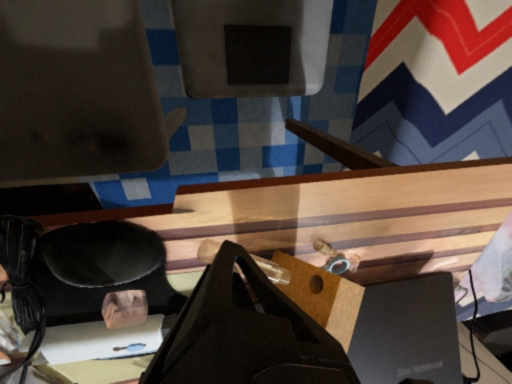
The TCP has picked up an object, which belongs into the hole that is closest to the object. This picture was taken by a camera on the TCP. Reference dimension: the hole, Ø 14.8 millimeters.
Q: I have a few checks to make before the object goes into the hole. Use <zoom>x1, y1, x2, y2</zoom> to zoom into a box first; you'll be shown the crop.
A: <zoom>240, 230, 340, 330</zoom>
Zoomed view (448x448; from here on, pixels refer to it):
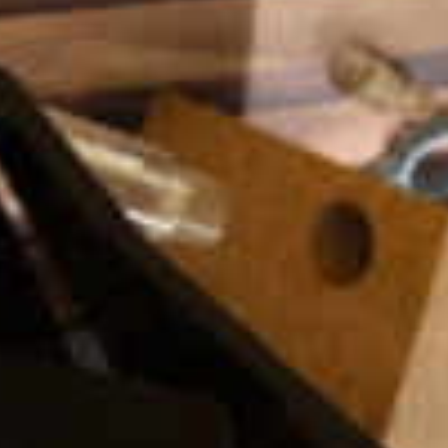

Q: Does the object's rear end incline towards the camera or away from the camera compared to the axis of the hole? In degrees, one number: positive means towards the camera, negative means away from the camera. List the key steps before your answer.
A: If it were straight, the object would be seen about 50° from end-on
It's seen about 49° from end-on
Its rear end leans 50 - 49 = 1° towards the camera, so its leading end points away from the camera
Answer: 1

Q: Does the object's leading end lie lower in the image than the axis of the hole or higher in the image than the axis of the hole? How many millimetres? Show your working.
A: Leading end at (206, 212), hole at (340, 243)
Gap along the axis ≈ 29.8 mm
Pushed straight in, it lands at (329, 259)
Its miss has a component of 19.6 px down in the image
Scale that way ≈ 5.93 px/mm
Offset = 19.6 / 5.93 = 3.3 mm
Answer: 3.3 mm lower

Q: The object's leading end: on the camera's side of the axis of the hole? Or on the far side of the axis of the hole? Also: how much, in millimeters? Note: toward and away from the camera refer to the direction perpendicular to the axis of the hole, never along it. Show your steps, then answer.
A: Leading end at (206, 212), hole at (340, 243)
Gap along the axis ≈ 29.8 mm
Pushed straight in, it lands at (329, 259)
Its miss has a component of 6.9 px away from the camera
Scale that way ≈ 4.47 px/mm
Offset = 6.9 / 4.47 = 1.5 mm
Answer: 1.5 mm to the far side
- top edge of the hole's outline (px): (350, 200)
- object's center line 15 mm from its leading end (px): (136, 188)
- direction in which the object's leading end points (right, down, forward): [0.79, 0.43, 0.43]
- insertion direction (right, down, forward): [0.80, 0.45, 0.41]
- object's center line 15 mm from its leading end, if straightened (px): (136, 186)
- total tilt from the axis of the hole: 1°
